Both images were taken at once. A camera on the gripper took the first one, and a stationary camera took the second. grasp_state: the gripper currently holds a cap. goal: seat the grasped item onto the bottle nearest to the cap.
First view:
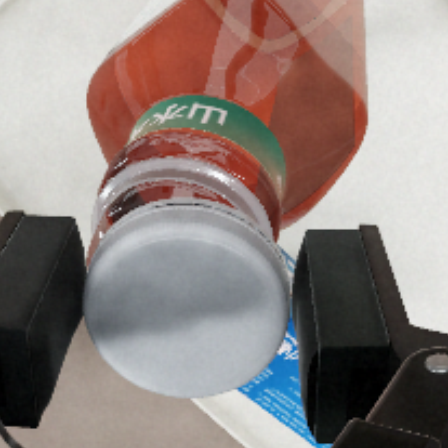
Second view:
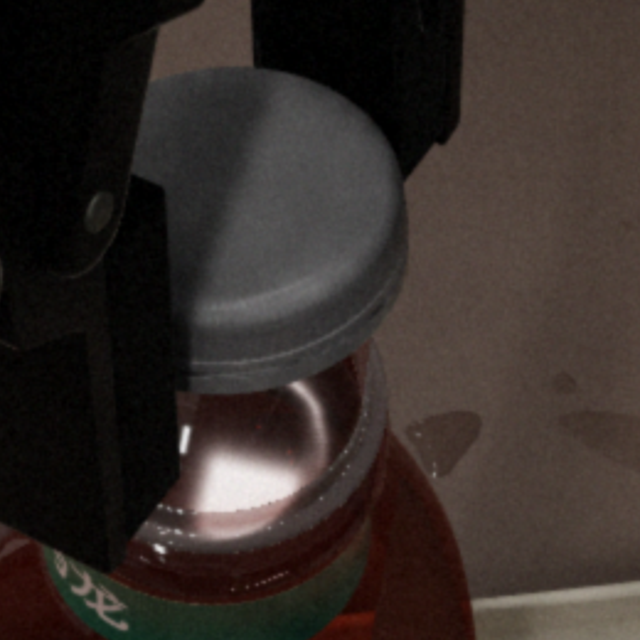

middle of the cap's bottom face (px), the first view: (188, 289)
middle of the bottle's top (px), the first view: (168, 276)
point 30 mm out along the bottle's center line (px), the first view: (135, 370)
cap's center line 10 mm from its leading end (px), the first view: (184, 313)
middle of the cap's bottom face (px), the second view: (228, 256)
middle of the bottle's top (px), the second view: (214, 330)
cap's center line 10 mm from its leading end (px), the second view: (223, 195)
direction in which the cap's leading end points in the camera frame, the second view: [0.11, 0.59, 0.80]
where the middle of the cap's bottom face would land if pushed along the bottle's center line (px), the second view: (226, 287)
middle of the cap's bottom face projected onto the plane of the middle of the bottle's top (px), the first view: (194, 271)
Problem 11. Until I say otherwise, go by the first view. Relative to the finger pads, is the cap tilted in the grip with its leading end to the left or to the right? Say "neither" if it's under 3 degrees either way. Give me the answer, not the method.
neither
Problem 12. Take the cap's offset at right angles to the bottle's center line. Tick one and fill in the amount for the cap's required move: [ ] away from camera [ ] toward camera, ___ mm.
Away from camera, 3.4 mm
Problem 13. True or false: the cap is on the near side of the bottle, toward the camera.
True
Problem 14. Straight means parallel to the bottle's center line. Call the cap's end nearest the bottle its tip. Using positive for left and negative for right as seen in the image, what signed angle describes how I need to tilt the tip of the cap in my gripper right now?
-3°
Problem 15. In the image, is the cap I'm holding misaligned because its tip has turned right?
No
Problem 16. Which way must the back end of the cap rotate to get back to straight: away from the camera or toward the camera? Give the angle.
Away from the camera, 11°
